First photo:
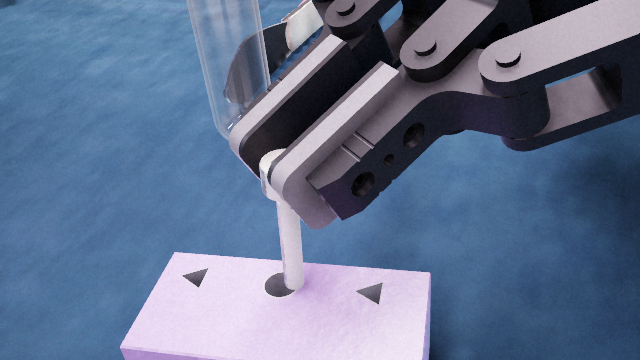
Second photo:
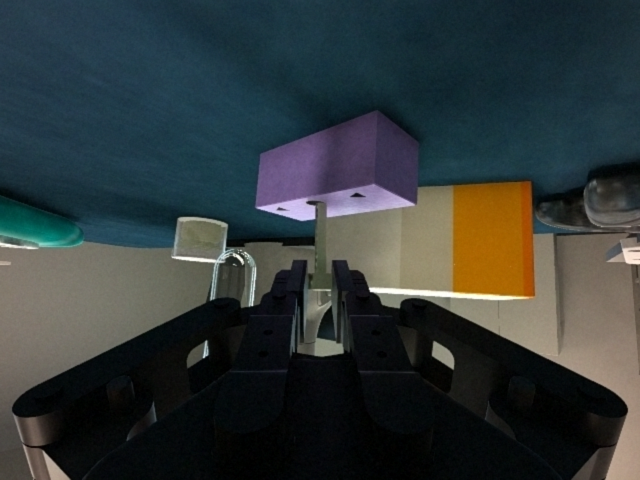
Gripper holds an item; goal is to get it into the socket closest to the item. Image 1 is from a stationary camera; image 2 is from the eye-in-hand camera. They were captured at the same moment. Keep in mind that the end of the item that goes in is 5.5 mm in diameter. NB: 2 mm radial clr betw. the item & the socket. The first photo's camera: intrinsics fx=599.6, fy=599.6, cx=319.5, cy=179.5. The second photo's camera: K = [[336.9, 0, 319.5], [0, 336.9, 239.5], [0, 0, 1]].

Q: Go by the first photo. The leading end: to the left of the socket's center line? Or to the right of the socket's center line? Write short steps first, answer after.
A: Leading end at (294, 283), socket at (281, 284)
Gap along the axis ≈ 0.9 mm
Pushed straight in, it lands at (294, 285)
Its miss has a component of 13.3 px right
Scale that way ≈ 3.56 px/mm
Offset = 13.3 / 3.56 = 3.7 mm
=> Right
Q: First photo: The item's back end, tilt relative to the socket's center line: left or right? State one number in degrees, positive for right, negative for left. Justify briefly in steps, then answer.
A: Leading end at (294, 283)
20 mm back along its center line: (289, 229)
If it were straight, that would be at (285, 228)
The difference has a component of 4.2 px right
At about 3.85 px/mm, that's 4.2 / 3.85 = 1.1 mm
Its back end leans asin(1.1 / 20) = 3° that way, so its leading end points left
=> 3
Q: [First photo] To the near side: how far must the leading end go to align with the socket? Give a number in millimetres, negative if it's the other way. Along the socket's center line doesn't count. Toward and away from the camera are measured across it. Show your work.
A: The first photo: leading end at (294, 283), socket at (281, 284)
The second photo: leading end at (321, 203), socket at (315, 203)
Let g be the gap along the axis, d the offset away from the first photo's camera, and s the offset to the right in the first photo
s ≈ 3.7 mm
In the first photo it looks -0.4 mm out along the axis: 0.71 g + 0.71 d - 0.01 s = -0.4
In the second photo it looks 0.1 mm out along the axis: 0.97 g - 0.1 d - 0.24 s = 0.1
Solving: g = 0.9 mm, d = -1.4 mm
=> -1.4
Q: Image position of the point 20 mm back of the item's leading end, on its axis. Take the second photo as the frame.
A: (320, 244)
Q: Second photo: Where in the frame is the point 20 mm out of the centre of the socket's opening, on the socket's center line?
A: (312, 242)
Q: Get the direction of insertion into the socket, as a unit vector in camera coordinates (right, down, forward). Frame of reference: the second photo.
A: [0.07, -0.99, 0.16]
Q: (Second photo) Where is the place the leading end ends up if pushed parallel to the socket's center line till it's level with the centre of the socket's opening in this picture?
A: (321, 202)
